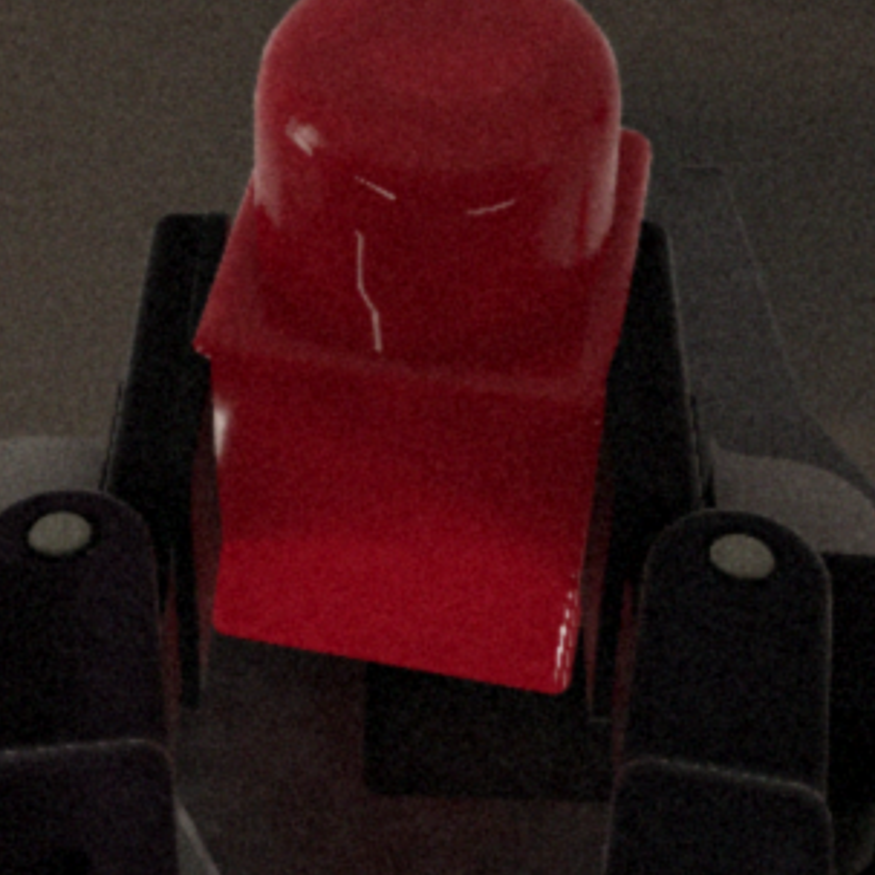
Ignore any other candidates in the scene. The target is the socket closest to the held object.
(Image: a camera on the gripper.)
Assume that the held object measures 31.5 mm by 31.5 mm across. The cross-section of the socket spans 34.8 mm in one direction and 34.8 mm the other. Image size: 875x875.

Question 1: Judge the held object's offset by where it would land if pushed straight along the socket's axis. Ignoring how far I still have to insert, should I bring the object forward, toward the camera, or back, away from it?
I should bring it forward.

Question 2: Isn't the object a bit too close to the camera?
No

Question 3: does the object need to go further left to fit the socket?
no

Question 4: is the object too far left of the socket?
yes

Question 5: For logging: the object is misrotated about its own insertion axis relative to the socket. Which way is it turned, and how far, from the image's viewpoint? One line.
clockwise 10 degrees

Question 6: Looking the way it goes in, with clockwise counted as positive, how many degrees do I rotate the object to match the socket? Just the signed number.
-10

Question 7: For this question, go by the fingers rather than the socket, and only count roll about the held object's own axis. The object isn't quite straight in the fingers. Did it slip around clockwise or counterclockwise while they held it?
It slipped around clockwise, 10 degrees.

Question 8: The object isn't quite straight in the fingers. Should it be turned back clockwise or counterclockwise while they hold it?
It should be turned back counterclockwise, 10 degrees.
